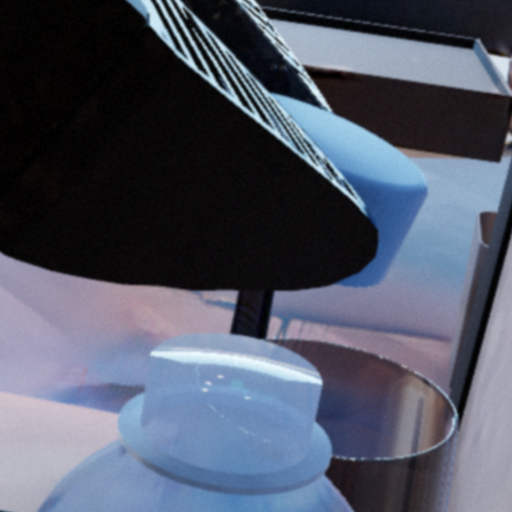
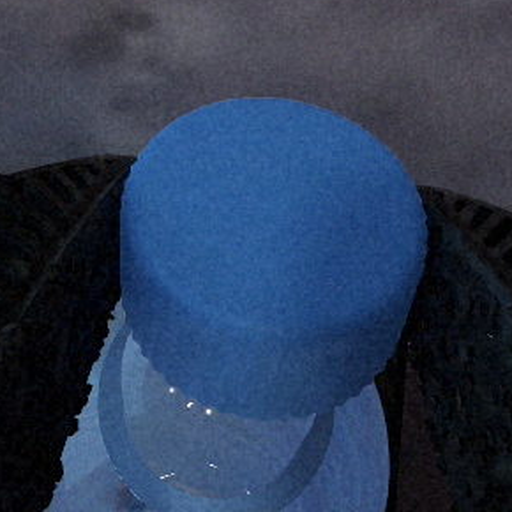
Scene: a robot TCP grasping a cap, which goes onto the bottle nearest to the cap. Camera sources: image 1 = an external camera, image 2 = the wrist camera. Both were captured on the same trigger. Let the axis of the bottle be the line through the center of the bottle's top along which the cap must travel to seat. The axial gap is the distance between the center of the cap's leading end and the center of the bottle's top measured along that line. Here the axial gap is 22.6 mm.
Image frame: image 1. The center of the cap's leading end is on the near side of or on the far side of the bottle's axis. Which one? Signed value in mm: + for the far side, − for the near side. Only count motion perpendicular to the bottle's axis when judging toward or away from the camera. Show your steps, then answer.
Image 1: leading end at [283, 230], bottle at [235, 370]
Image 2: leading end at [261, 282], bottle at [222, 369]
Let g be the gap along the axis, d the offset away from image 1's camera, and s the offset to the right in image 1
s ≈ 3.1 mm
In image 1 it looks 19.5 mm out along the axis: 0.91 g + 0.42 d = 19.5
In image 2 it looks 2.3 mm across the axis (right is positive): -1.0 d - 0.03 s = 2.3
Solving: g = 22.5 mm, d = -2.4 mm
Final answer: -2.4
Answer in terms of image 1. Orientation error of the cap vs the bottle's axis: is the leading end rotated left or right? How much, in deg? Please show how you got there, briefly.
Leading end at [283, 230]
10 mm back along its center line: [314, 163]
If it were straight, that would be at [296, 159]
The difference has a component of 18.2 px right
At about 7.61 px/mm, that's 18.2 / 7.61 = 2.4 mm
Its upper end leans asin(2.4 / 10) = 14° that way, so its leading end points left
Final answer: left, 14°
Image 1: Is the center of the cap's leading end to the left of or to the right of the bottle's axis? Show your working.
Leading end at [283, 230], bottle at [235, 370]
Gap along the axis ≈ 22.6 mm
Pushed straight on, it lands at [255, 380]
Its miss has a component of 21.5 px right
Scale that way ≈ 6.97 px/mm
Offset = 21.5 / 6.97 = 3.1 mm
Final answer: right
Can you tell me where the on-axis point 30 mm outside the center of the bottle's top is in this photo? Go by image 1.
[270, 169]
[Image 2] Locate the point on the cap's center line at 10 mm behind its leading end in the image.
[271, 223]
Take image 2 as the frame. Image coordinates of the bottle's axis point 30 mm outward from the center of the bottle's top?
[240, 279]
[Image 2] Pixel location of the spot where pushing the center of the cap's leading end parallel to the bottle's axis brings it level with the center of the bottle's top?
[244, 349]
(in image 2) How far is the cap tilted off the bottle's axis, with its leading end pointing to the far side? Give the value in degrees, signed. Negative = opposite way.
-14
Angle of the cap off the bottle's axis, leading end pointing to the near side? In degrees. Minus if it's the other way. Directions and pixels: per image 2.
14
